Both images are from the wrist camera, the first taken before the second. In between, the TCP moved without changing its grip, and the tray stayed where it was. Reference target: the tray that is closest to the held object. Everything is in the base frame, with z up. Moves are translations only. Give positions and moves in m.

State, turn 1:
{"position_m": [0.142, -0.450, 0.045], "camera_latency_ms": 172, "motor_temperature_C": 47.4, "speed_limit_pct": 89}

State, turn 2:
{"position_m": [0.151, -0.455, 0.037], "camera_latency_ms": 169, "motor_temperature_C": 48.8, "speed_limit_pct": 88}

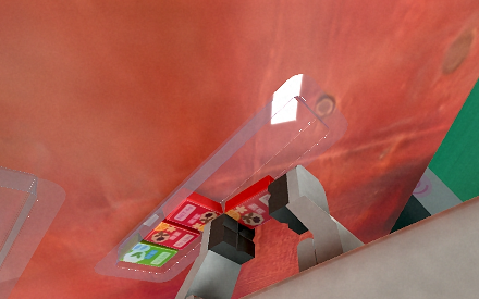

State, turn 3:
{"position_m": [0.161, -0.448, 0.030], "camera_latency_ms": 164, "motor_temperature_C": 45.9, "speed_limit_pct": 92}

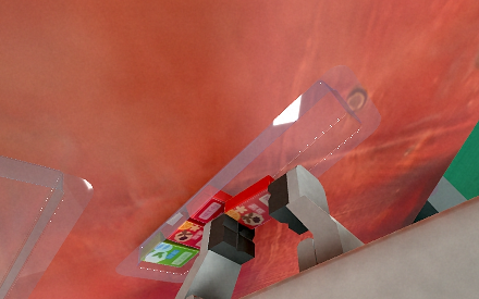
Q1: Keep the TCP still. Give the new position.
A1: [0.161, -0.448, 0.030]
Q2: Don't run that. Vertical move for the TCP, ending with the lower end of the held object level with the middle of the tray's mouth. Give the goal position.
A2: [0.161, -0.448, 0.024]
